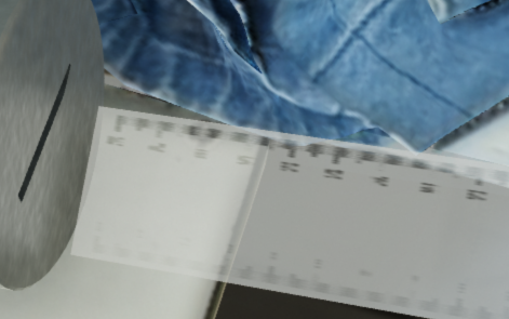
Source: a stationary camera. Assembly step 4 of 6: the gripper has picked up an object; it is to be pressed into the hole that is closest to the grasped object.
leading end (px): (86, 180)
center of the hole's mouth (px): (46, 131)
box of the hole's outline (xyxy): [19, 63, 69, 200]
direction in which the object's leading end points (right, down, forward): [-0.94, -0.13, 0.33]
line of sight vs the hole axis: 68°
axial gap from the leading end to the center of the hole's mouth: 4.8 mm
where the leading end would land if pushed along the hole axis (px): (66, 177)
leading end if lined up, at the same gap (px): (66, 134)

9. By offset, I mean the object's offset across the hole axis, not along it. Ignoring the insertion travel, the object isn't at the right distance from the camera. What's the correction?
Bring it closer to the camera.

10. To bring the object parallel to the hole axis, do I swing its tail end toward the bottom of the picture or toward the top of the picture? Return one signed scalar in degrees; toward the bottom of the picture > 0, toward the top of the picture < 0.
0

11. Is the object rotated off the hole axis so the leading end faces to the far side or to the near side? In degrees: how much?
1° to the far side

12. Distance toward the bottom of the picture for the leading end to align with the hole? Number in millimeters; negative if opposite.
-9.2

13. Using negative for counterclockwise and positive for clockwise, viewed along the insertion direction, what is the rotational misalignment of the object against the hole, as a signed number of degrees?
-25°

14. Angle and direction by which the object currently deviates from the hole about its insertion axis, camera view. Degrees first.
25° counterclockwise
